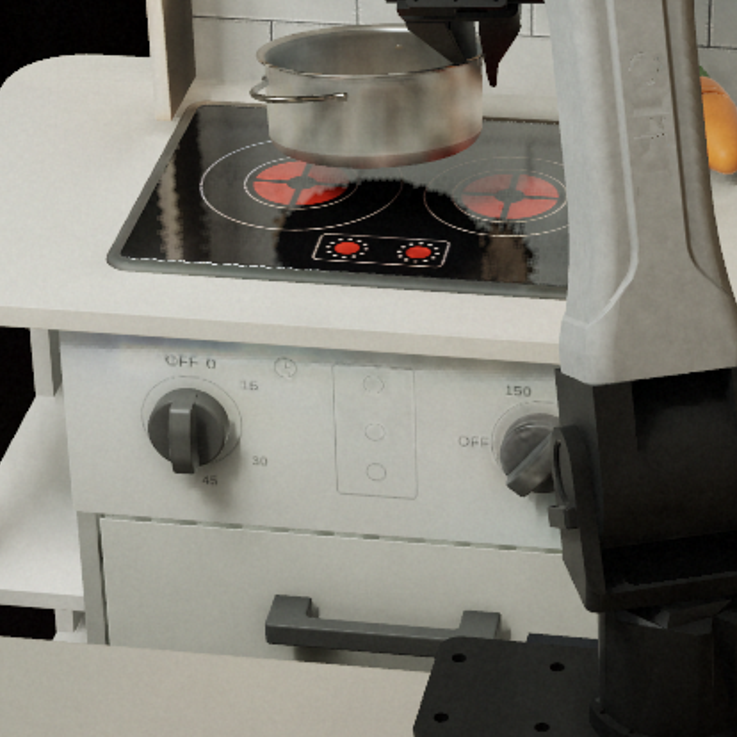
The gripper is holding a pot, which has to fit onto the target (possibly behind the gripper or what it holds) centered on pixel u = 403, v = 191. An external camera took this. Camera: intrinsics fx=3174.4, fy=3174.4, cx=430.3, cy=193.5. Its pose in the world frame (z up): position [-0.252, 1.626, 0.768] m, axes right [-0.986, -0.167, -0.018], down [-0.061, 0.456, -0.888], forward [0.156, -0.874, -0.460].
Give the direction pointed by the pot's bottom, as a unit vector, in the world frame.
[-0.05, 0.20, -0.98]
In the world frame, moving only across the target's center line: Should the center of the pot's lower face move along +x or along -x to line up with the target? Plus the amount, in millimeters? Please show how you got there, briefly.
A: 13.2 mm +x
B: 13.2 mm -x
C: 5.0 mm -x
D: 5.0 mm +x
Move right ≈ 13.6 mm, along [-0.98, -0.19, 0.00]
Move farther from the camera ≈ 0.6 mm, along [0.19, -0.98, 0.00]
x: 13.6 × -0.98 + 0.6 × 0.19 = -13.2 mm
Final answer: B
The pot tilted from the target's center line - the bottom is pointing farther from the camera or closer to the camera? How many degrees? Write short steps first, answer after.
If it were straight, the pot would be seen about 63° from end-on
It's seen about 75° from end-on
Its tail end leans 75 - 63 = 12° farther from the camera, so its bottom points closer to the camera
Final answer: closer, 12°
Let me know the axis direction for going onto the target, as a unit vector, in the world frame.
[0.00, 0.00, -1.00]
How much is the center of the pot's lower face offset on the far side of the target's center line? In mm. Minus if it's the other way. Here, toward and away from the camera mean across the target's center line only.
-0.6
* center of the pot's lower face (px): (376, 146)
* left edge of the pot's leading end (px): (282, 149)
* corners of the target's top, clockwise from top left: (199, 103), (670, 130), (633, 291), (117, 257)
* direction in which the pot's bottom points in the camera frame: [0.03, 0.96, 0.27]
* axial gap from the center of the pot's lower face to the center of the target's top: 27.5 mm
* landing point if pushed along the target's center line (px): (377, 193)
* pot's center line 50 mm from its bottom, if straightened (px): (374, 59)
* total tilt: 12°
